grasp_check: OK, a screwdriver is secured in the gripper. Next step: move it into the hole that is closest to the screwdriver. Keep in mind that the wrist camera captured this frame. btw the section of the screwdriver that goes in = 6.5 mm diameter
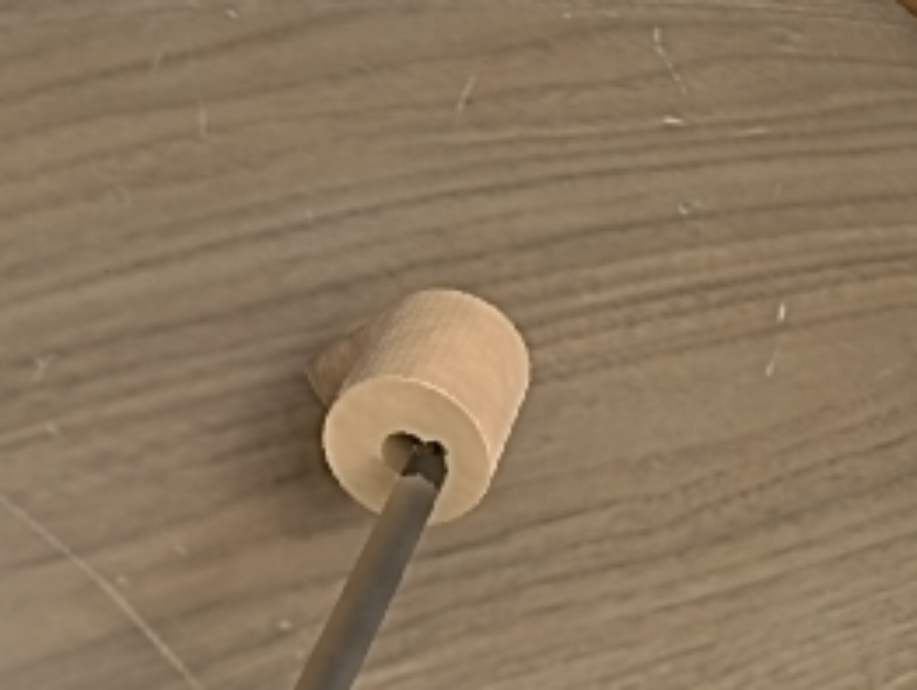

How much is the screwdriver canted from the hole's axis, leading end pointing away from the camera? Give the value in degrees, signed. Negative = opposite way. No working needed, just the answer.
-0.2
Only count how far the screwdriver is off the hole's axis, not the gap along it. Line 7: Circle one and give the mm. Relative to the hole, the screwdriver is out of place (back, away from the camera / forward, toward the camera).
Forward, toward the camera, 4.8 mm
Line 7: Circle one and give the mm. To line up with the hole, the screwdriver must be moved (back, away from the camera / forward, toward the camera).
Back, away from the camera, 4.8 mm
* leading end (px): [437, 446]
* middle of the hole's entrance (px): [405, 453]
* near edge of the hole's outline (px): [414, 435]
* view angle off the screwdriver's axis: 35.1 deg
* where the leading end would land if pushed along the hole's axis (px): [438, 443]
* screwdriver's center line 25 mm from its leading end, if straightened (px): [395, 535]
